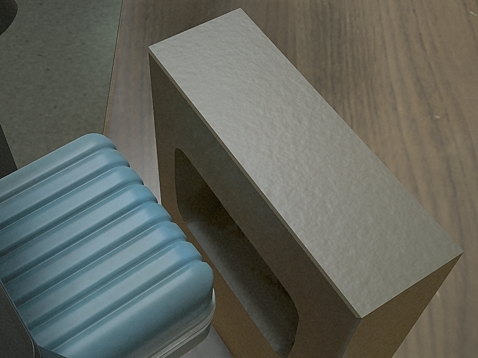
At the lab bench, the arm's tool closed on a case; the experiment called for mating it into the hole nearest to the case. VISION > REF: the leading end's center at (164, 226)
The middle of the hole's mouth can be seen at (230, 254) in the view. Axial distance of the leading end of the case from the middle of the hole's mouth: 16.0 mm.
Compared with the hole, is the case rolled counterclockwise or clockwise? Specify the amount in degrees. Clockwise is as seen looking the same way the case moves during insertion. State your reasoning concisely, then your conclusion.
Across its leading end, its midline runs from (116, 164) to (218, 296)
Matched to the hole, that would run from (116, 165) to (218, 295)
So it's rolled about 1° clockwise
Answer: Clockwise, 1°

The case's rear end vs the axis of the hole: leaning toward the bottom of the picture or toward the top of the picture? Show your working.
Leading end at (164, 226)
50 mm back along its center line: (35, 305)
If it were straight, that would be at (31, 297)
The difference has a component of 9.1 px toward the bottom of the picture
At about 3.08 px/mm, that's 9.1 / 3.08 = 3.0 mm
Its rear end leans asin(3.0 / 50) = 3° that way, so its leading end points toward the top of the picture
Answer: Down

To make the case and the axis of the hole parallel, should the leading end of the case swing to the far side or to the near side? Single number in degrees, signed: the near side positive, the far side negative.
+1
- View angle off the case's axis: 76°
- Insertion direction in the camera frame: [0.83, -0.44, 0.34]
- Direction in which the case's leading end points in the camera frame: [0.80, -0.48, 0.36]
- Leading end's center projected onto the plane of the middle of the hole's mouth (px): (203, 206)
